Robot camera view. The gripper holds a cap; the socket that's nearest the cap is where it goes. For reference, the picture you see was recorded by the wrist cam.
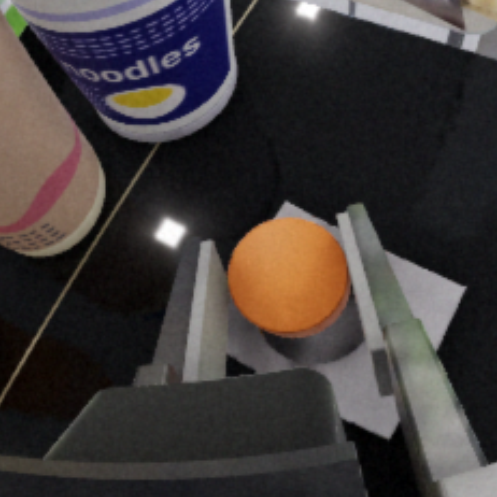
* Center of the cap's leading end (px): [294, 284]
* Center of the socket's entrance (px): [315, 305]
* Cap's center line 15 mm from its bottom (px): [288, 275]
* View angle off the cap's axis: 11 degrees

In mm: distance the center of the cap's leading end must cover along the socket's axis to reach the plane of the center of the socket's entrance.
Unclear when looking along the axis: probably 0 to 16 mm. A side view would help.
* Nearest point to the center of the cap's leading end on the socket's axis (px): [314, 302]
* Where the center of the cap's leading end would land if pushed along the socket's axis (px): [295, 288]

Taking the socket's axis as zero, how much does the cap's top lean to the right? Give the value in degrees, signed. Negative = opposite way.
-4

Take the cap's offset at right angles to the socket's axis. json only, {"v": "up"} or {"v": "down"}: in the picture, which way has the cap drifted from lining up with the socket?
{"v": "up"}

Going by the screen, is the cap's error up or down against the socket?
The error is up on the screen.
